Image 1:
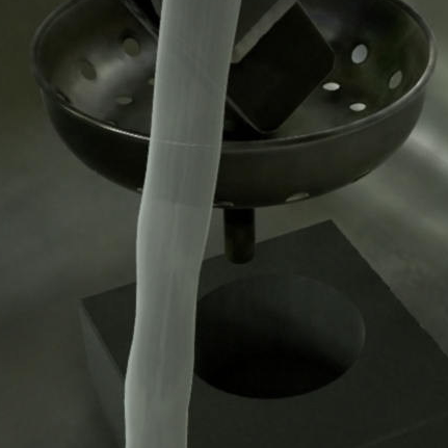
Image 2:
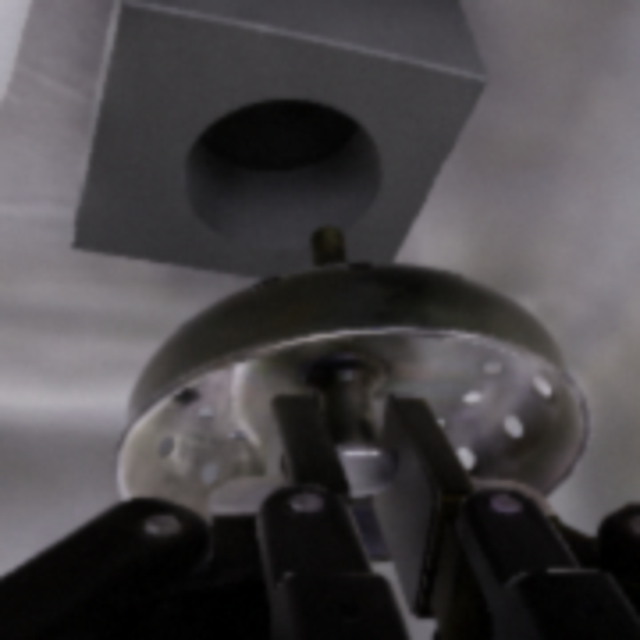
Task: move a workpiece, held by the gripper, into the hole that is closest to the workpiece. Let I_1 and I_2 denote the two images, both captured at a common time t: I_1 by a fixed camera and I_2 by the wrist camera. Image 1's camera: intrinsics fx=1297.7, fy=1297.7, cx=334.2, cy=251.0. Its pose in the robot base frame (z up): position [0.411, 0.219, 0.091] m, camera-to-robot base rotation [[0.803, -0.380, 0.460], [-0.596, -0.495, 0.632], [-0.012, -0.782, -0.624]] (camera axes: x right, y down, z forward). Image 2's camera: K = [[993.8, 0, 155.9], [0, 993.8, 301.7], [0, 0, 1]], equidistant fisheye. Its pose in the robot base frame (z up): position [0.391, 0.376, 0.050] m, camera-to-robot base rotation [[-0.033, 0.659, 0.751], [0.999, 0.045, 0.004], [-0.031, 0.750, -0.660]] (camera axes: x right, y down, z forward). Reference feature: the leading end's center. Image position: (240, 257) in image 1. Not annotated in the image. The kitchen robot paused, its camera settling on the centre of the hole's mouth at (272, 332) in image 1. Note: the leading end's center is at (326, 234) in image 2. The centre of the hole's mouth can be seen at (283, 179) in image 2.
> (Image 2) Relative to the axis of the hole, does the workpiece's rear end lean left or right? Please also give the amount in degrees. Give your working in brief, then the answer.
Leading end at (326, 234)
50 mm back along its center line: (353, 463)
If it were straight, that would be at (351, 454)
The difference has a component of 2.3 px right
At about 6.13 px/mm, that's 2.3 / 6.13 = 0.4 mm
Its rear end leans asin(0.4 / 50) = 0° that way
Answer: 0°

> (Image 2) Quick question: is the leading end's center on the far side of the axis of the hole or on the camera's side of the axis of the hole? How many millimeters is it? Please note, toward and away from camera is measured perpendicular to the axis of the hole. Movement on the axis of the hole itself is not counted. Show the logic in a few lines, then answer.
Image 2: leading end at (326, 234), hole at (283, 179)
Image 1: leading end at (240, 257), hole at (272, 332)
Let g be the gap along the axis, d the offset away from image 2's camera, and s the offset to the right in image 2
s ≈ 7.6 mm
In image 2 it looks 11.3 mm out along the axis: 0.67 g + 0.75 d - 0.02 s = 11.3
In image 1 it looks -6.0 mm across the axis (right is positive): 0.71 d - 0.7 s = -6.0
Solving: g = 18.2 mm, d = -1.0 mm
Answer: 1.0 mm to the camera's side

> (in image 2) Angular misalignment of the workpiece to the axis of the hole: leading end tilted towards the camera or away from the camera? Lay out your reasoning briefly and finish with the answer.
Leading end at (326, 234)
50 mm back along its center line: (353, 463)
If it were straight, that would be at (351, 454)
The difference has a component of 10.2 px away from the camera
At about 3.25 px/mm, that's 10.2 / 3.25 = 3.1 mm
Its rear end leans asin(3.1 / 50) = 4° that way, so its leading end points towards the camera
Answer: towards
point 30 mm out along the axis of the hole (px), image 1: (266, 226)
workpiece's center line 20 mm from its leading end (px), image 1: (238, 180)
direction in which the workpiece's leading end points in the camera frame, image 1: [-0.02, 0.81, 0.58]
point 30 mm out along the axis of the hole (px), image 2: (292, 286)
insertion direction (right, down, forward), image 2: [0.03, -0.75, 0.66]
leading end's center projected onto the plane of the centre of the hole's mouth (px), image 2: (319, 172)
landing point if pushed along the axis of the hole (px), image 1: (244, 320)
